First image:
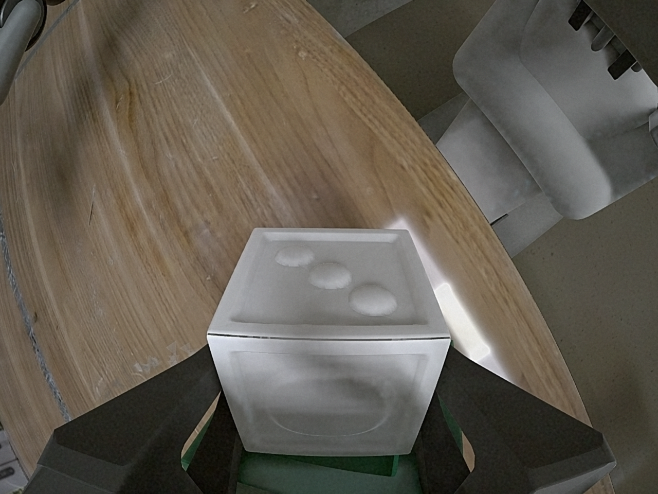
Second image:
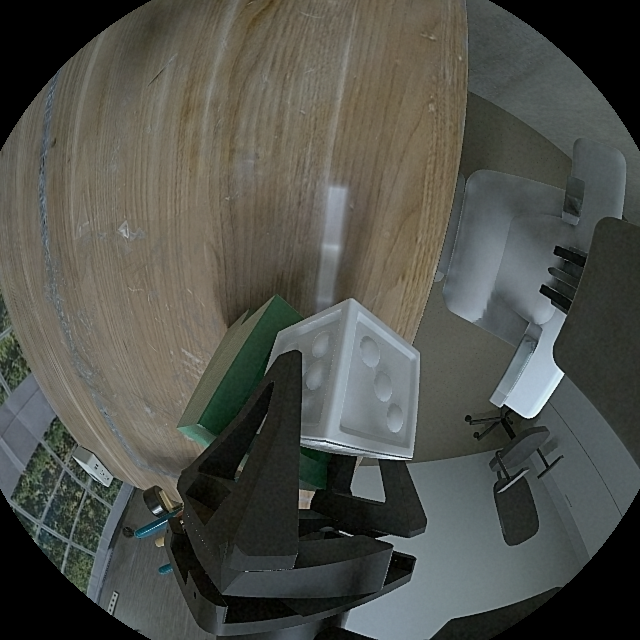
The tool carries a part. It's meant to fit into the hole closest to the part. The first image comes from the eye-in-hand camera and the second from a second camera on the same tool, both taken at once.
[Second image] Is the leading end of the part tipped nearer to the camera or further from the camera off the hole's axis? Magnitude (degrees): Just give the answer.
4 degrees further
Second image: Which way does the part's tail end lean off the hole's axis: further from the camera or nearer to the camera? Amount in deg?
4 degrees nearer
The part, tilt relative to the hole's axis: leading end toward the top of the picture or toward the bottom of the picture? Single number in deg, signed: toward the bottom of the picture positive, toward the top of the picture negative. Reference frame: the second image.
-7
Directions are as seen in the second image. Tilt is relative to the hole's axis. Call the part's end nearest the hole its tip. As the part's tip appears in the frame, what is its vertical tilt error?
Tip tilted up
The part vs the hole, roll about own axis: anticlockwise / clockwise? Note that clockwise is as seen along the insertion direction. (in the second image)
Anticlockwise
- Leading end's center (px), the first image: (328, 393)
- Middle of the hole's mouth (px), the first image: (330, 405)
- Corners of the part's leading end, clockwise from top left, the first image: (267, 340), (392, 342), (410, 455), (244, 452)
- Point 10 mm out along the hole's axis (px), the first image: (330, 387)
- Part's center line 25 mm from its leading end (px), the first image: (329, 345)
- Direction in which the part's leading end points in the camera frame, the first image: [-0.01, 0.88, 0.48]
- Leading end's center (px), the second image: (304, 396)
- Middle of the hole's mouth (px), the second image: (297, 398)
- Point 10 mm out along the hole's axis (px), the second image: (308, 395)
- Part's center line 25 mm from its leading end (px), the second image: (336, 392)
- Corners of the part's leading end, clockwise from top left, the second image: (277, 331), (345, 369), (329, 452), (247, 430)
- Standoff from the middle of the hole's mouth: 6.9 mm
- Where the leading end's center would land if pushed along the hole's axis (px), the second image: (296, 398)
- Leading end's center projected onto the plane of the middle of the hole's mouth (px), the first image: (329, 405)
